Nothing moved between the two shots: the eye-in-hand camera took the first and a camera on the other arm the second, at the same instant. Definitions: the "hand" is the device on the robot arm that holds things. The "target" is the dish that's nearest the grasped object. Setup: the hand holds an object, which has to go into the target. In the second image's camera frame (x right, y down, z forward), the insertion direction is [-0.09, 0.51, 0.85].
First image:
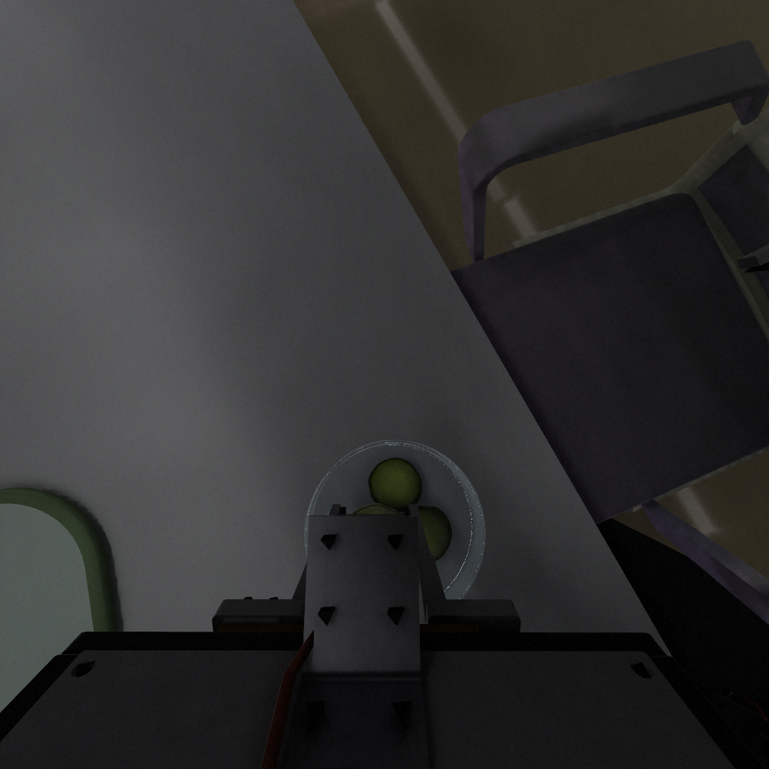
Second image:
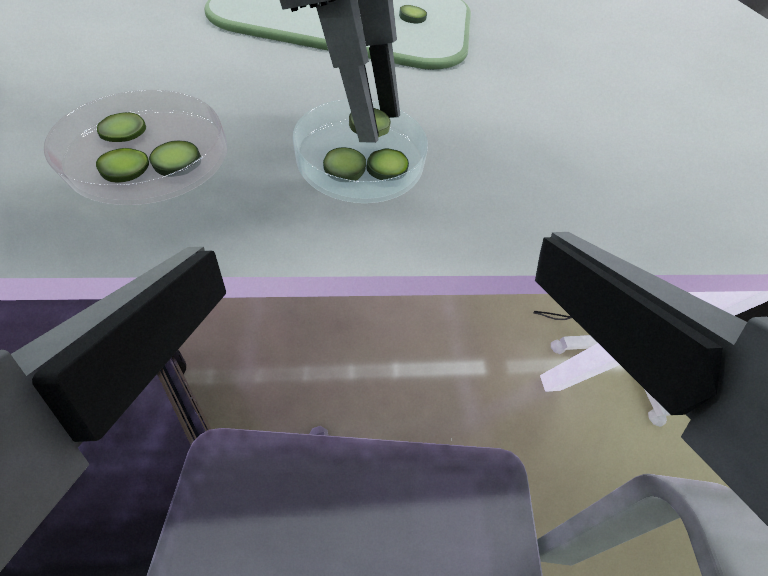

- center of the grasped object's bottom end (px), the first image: (374, 532)
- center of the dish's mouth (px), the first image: (396, 532)
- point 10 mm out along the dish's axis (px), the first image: (398, 538)
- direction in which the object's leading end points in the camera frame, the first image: [0.00, 0.16, 0.99]
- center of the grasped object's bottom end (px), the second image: (370, 125)
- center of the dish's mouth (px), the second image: (361, 136)
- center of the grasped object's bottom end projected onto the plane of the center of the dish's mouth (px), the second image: (370, 128)
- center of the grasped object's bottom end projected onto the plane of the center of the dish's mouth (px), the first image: (374, 531)
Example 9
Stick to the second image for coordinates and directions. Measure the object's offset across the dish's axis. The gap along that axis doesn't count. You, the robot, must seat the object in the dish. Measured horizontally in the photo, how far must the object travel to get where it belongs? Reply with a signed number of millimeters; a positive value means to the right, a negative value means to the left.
-5.8 mm
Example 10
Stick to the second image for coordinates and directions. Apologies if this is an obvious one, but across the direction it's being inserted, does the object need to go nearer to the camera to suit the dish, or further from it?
nearer
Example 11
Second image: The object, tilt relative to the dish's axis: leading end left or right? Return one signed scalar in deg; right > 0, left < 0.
-2.5
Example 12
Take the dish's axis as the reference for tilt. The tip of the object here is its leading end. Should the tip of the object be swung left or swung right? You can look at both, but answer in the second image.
It should be swung right.
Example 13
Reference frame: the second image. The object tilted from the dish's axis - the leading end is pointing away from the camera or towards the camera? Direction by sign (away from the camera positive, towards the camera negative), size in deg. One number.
-2.8
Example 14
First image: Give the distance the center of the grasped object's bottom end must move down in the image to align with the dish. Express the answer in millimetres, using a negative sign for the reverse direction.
1.1
